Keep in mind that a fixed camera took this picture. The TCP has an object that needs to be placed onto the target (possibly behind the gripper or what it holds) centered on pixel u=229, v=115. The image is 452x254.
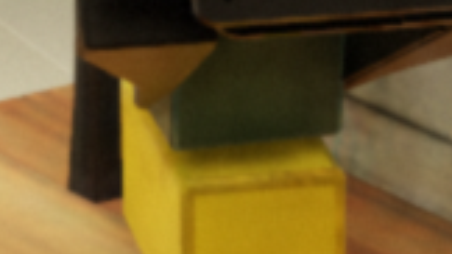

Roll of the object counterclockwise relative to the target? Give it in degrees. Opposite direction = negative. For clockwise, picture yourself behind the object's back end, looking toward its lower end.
4.5
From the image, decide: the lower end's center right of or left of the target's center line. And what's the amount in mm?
right, 0.8 mm
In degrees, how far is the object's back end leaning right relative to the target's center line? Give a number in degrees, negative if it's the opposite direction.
1.3
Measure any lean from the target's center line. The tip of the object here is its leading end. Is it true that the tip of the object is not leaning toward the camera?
Yes
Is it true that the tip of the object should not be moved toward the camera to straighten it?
No
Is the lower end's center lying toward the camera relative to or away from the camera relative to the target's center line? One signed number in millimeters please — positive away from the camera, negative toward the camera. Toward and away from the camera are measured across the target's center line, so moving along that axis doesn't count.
-2.1
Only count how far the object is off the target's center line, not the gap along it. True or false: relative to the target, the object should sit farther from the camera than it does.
True
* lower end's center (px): x=234, y=109
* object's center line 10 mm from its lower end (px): x=235, y=55
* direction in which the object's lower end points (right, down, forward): [0.00, 0.87, 0.49]
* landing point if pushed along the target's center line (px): x=234, y=120
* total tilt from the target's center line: 5.8°
